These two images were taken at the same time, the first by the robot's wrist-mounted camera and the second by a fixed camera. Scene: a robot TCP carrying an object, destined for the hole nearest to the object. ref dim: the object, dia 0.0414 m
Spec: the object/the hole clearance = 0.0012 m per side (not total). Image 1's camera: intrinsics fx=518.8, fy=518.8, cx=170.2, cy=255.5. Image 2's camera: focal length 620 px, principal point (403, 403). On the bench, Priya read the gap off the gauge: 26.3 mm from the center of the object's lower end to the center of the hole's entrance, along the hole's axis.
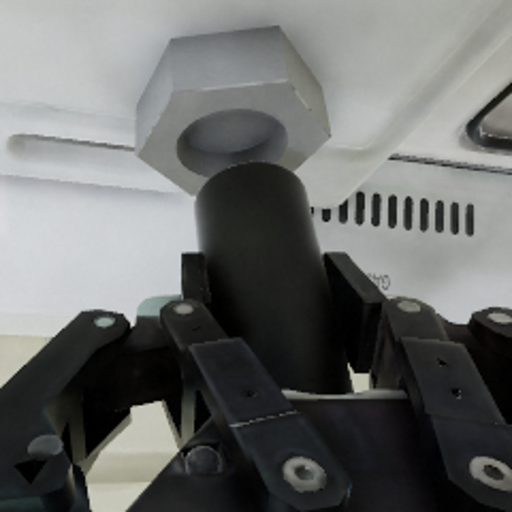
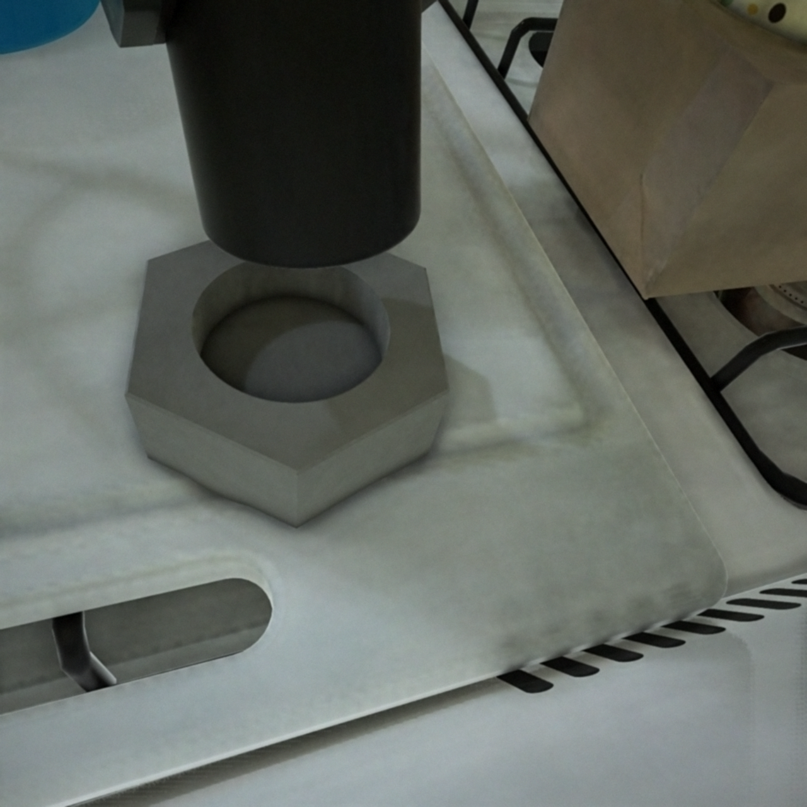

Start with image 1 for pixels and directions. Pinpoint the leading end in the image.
(249, 203)
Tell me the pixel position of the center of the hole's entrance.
(231, 147)
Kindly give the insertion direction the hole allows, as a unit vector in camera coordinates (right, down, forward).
[-0.02, -0.90, 0.43]
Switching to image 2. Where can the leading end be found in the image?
(313, 220)
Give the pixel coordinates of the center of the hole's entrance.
(293, 322)
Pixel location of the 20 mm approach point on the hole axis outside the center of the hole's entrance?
(293, 254)
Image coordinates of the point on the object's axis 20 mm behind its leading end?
(302, 110)
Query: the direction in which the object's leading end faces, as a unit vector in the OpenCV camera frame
[0.00, 0.75, 0.66]
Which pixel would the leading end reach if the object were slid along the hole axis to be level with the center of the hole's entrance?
(310, 313)
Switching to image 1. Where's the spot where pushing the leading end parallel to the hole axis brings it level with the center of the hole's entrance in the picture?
(243, 145)
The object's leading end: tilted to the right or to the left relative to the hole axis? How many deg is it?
2° left
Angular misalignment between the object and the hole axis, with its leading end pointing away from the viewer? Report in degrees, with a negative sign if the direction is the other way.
16
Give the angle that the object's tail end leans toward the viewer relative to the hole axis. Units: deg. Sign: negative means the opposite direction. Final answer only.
16
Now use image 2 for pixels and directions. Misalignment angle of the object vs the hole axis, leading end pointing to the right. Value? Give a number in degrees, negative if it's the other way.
7
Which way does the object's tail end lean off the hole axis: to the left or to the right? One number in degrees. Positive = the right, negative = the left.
-7
